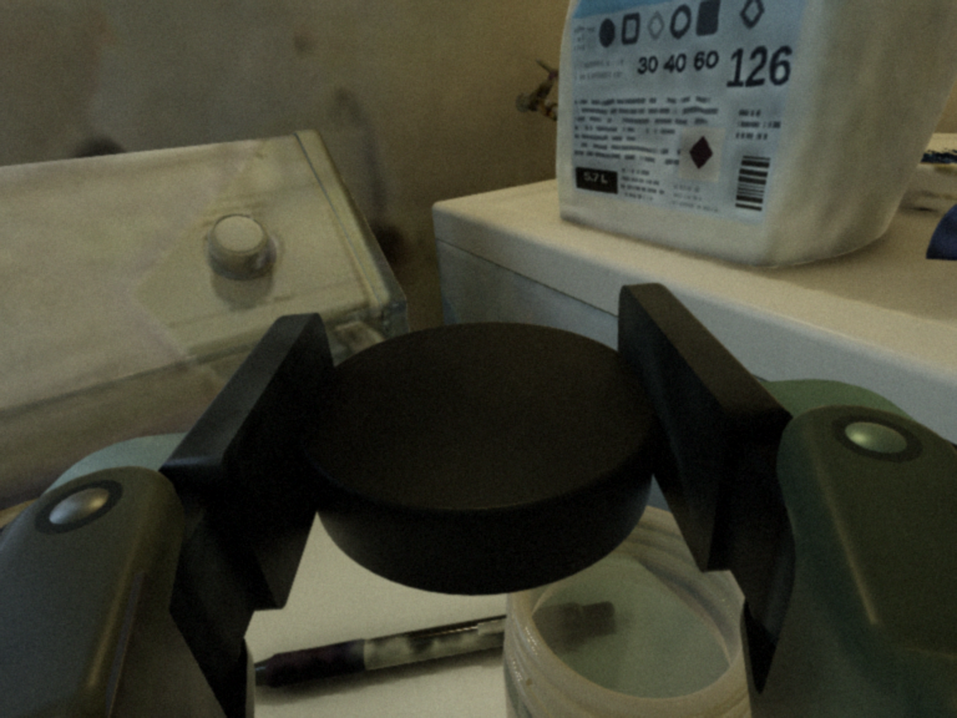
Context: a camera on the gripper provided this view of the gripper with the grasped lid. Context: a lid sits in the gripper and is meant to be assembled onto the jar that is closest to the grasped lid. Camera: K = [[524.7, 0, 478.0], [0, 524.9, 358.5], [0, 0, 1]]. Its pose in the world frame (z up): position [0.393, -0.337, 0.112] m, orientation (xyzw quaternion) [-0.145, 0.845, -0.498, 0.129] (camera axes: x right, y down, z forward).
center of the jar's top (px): (630, 586)
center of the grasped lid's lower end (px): (480, 459)
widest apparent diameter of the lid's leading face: 335 px
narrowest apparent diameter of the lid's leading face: 216 px
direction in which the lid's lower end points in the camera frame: [0.06, 0.88, 0.47]
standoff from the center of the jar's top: 27 mm
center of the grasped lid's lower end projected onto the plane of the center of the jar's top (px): (491, 577)
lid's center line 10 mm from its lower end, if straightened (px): (475, 407)

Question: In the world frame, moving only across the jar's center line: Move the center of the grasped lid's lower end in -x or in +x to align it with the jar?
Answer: -x

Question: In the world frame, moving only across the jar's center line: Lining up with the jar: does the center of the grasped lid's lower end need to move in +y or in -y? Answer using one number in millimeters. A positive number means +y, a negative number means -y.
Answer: -6

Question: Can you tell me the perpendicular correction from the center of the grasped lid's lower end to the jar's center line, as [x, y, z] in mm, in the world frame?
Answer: [-24.0, -6.1, 0.0]

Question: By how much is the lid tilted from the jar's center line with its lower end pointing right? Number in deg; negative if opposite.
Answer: -1

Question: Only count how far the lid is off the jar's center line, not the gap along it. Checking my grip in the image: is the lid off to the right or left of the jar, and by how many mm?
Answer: Left, 25 mm

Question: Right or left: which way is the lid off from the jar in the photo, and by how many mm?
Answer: Left, 25 mm
